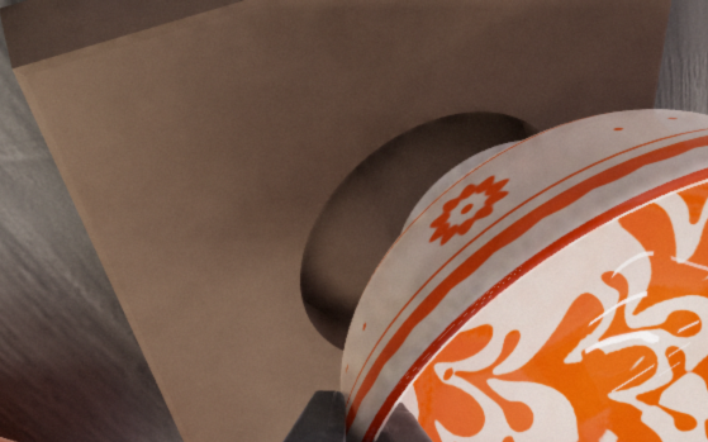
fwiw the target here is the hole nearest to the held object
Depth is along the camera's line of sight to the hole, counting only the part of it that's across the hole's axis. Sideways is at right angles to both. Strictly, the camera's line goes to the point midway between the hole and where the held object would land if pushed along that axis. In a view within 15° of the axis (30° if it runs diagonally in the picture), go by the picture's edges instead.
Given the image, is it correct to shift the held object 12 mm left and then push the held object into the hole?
No. Tilt the held object's rear end 4.0° right, pivoting on its leading end. Then make that move, and slide it straight in.
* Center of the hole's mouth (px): [438, 248]
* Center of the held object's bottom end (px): [494, 233]
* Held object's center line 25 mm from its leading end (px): [547, 303]
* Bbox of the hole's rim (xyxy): [300, 112, 566, 359]
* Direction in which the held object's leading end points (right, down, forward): [-0.33, -0.65, 0.68]
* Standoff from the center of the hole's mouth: 8 mm
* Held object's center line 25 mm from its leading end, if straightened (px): [554, 298]
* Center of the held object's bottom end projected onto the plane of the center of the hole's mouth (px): [477, 214]
